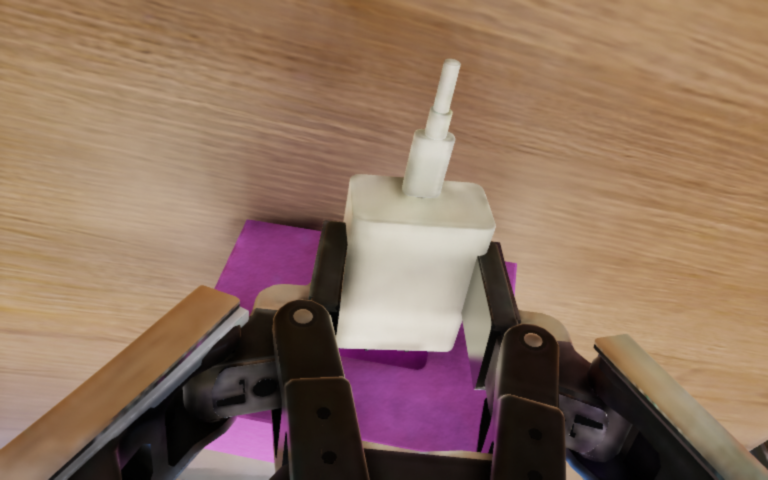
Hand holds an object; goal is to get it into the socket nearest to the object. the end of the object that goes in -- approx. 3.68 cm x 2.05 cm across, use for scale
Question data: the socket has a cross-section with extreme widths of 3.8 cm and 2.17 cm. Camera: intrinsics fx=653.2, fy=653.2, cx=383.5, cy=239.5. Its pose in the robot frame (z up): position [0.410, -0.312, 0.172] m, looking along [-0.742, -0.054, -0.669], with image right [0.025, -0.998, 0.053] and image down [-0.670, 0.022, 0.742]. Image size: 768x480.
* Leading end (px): (385,344)
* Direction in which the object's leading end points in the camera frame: [-0.16, 0.76, 0.63]
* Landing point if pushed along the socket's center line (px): (385,350)

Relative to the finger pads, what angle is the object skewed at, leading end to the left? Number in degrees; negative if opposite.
1.4

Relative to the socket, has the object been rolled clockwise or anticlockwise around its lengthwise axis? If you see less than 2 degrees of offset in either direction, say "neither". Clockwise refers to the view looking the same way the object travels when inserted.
Anticlockwise

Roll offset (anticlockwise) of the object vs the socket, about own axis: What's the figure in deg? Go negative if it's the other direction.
15.7

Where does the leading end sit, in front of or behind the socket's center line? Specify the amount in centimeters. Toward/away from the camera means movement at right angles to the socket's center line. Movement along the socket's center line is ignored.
0.7 cm in front

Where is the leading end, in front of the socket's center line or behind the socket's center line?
In front

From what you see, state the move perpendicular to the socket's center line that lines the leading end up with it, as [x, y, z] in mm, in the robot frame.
[0.0, 4.0, -7.0]

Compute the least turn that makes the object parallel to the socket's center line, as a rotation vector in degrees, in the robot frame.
[0, -7, 8]

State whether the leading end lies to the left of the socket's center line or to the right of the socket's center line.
Right

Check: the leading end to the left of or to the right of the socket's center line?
Right

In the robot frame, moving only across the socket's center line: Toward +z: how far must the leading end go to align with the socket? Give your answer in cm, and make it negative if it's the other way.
-0.7

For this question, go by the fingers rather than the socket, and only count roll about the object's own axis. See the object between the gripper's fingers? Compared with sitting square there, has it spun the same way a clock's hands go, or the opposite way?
It has spun the opposite way to a clock's hands, by 6.9°.

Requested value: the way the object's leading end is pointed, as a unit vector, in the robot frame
[-0.98, 0.15, 0.13]

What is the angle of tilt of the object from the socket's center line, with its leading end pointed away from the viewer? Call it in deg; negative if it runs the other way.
-8.1

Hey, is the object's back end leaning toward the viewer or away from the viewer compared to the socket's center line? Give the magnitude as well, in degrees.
8.1 degrees away

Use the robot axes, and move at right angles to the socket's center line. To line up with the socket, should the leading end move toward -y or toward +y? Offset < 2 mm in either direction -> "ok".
+y

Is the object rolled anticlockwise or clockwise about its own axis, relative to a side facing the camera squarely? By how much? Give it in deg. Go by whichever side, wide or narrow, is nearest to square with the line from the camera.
16.1 degrees anticlockwise
